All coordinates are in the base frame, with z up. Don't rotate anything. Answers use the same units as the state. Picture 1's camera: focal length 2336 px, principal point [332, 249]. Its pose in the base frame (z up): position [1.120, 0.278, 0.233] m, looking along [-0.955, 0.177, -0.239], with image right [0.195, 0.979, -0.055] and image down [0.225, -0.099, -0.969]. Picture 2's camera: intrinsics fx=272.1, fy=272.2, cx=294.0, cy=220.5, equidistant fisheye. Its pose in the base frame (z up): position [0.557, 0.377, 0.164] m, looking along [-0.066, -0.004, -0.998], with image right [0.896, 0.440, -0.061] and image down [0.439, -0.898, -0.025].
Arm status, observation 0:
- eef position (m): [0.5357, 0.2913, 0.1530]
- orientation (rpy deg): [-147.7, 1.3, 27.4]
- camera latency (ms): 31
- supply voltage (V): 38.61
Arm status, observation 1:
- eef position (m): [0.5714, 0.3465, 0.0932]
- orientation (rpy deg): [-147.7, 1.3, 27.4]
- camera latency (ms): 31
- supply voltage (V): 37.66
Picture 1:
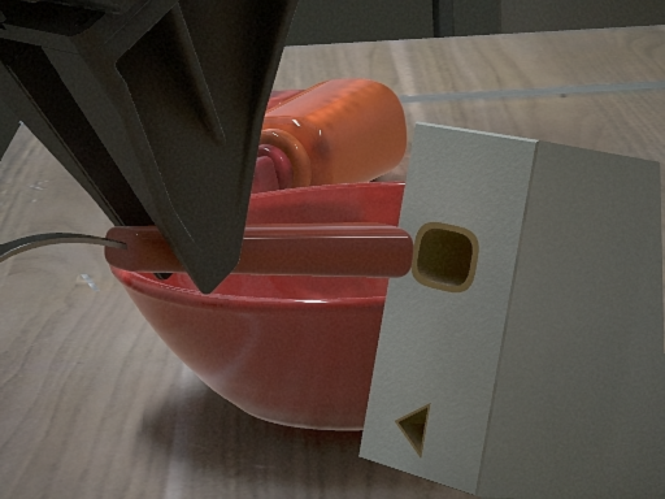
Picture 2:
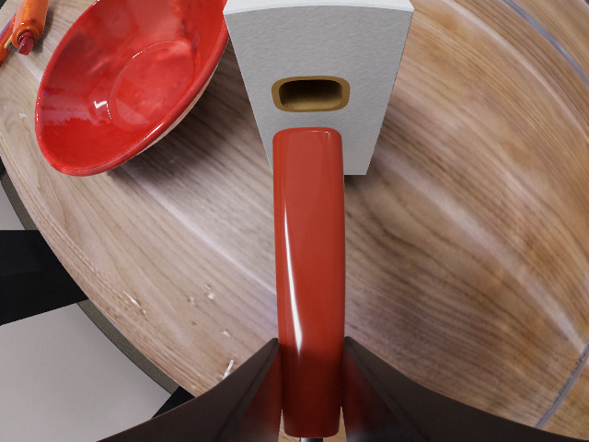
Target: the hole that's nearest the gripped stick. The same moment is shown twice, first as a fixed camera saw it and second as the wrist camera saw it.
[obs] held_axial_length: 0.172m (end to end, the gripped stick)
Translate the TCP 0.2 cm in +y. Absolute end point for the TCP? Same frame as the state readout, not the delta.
[0.5714, 0.3485, 0.0932]
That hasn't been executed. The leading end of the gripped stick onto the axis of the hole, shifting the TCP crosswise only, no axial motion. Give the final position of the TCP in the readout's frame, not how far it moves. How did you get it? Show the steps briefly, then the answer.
Now at [0.5714, 0.3465, 0.0932]
Move by [0.0014, 0.0007, 0.0000]
x: 0.5714 + 0.0014 = 0.5728
y: 0.3465 + 0.0007 = 0.3472
z: 0.0932 + 0.0000 = 0.0932
Final answer: [0.5728, 0.3472, 0.0932]
